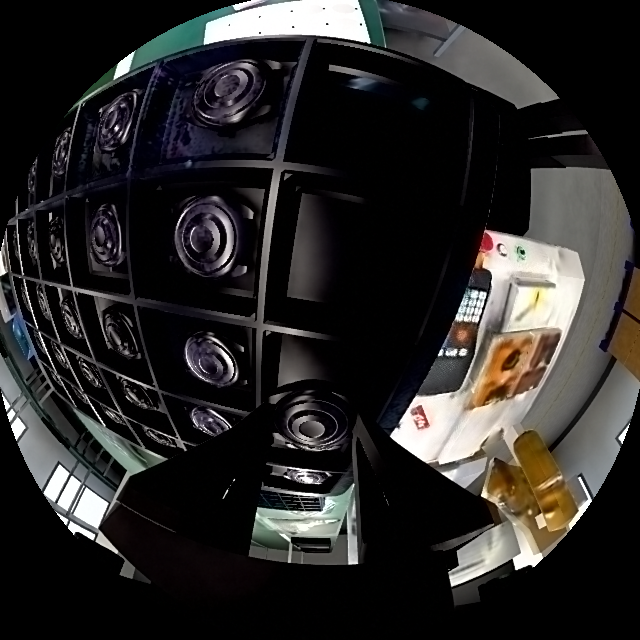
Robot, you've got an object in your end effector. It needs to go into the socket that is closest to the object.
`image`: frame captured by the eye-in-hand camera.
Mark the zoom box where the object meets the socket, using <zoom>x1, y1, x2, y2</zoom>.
<zoom>150, 210, 460, 520</zoom>
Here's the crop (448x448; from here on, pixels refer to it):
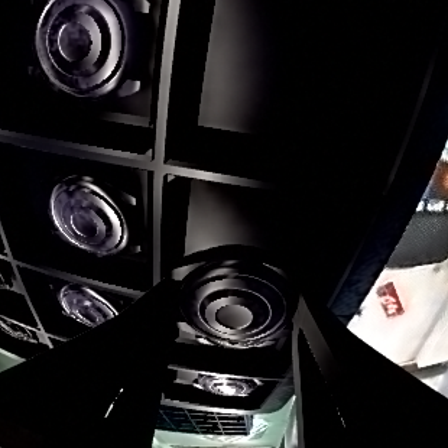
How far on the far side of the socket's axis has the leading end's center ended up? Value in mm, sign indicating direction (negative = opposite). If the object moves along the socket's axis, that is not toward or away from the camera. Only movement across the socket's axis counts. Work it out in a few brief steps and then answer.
Leading end at (236, 289), socket at (258, 263)
Gap along the axis ≈ 9.4 mm
Pushed straight in, it lands at (237, 269)
Its miss has a component of 6.3 px farther from the camera
Scale that way ≈ 1.95 px/mm
Offset = 6.3 / 1.95 = 3.2 mm
So: 3.2
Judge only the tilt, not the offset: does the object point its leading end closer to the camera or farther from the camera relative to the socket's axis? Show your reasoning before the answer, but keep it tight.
If it were straight, the object would be seen about 50° from end-on
It's seen about 44° from end-on
Its back end leans 50 - 44 = 6° closer to the camera, so its leading end points farther from the camera
So: Farther
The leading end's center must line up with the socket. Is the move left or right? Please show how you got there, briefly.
Leading end at (236, 289), socket at (258, 263)
Gap along the axis ≈ 9.4 mm
Pushed straight in, it lands at (237, 269)
Its miss has a component of 20.6 px left
Scale that way ≈ 2.86 px/mm
Offset = 20.6 / 2.86 = 7.2 mm
So: Right
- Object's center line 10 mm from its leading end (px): (234, 310)
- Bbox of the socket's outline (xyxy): [161, 173, 380, 318]
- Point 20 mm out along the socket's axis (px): (258, 309)
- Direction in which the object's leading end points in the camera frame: [0.03, -0.36, 0.93]
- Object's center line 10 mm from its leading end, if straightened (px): (235, 312)
